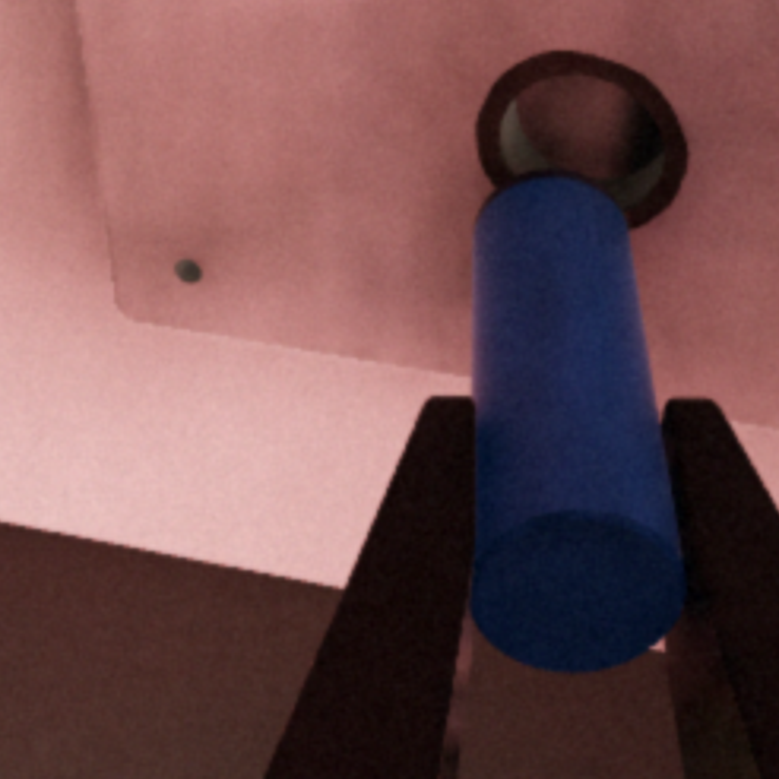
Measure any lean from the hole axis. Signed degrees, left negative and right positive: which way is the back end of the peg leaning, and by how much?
+12.3°
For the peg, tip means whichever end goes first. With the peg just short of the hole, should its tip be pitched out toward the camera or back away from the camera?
Out toward the camera
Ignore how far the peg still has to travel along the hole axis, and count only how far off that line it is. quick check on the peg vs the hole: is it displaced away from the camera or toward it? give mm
away from the camera, 9 mm
